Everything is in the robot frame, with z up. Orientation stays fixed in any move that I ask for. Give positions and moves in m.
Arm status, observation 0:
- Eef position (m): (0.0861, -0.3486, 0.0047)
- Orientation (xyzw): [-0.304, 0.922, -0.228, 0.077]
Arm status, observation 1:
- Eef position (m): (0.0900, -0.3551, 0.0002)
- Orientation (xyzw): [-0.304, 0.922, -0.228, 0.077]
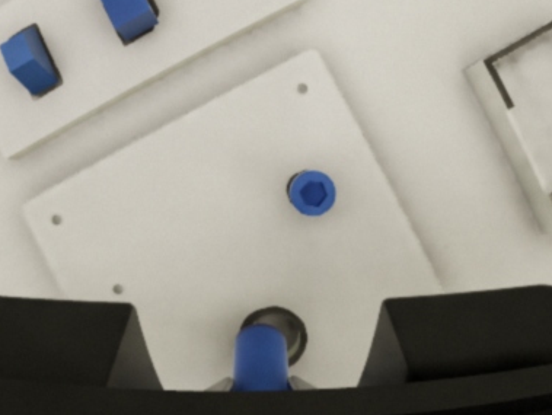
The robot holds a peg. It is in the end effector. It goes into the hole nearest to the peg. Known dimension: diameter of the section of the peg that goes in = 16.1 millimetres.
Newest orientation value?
[-0.304, 0.922, -0.228, 0.077]

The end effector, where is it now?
(0.0900, -0.3551, 0.0002)

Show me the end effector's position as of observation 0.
(0.0861, -0.3486, 0.0047)
